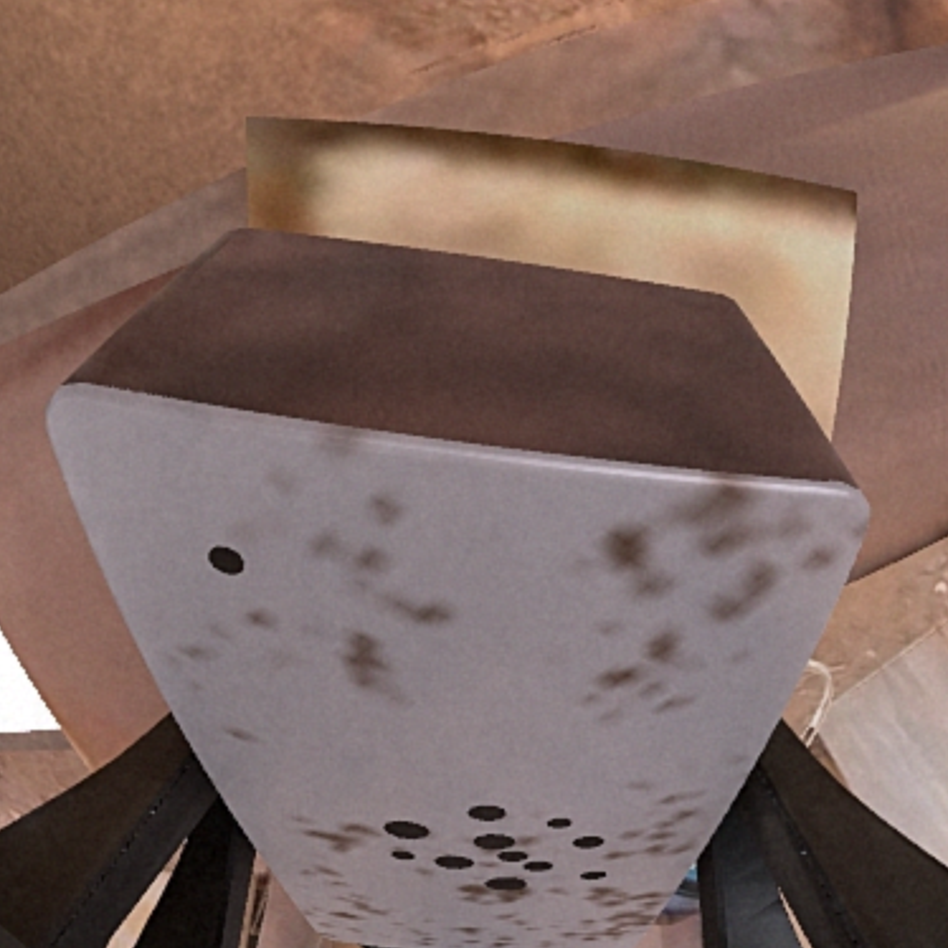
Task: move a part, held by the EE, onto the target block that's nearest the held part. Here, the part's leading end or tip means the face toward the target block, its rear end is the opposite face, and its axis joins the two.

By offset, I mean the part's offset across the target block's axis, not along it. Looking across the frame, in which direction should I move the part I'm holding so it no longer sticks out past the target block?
To the right.
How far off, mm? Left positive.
12 mm
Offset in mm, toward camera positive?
-7 mm
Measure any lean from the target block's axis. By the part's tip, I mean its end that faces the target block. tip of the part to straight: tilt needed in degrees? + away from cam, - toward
+13°
